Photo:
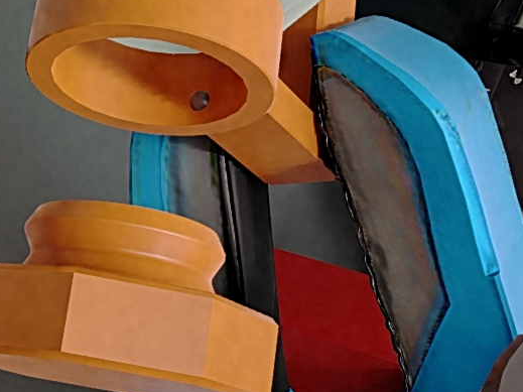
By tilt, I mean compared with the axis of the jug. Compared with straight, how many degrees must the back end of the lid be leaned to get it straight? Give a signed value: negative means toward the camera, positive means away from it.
-6°
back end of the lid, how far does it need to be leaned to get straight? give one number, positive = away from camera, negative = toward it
-6°
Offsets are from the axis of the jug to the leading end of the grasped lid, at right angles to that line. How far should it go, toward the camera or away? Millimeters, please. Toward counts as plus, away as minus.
-2.0 mm
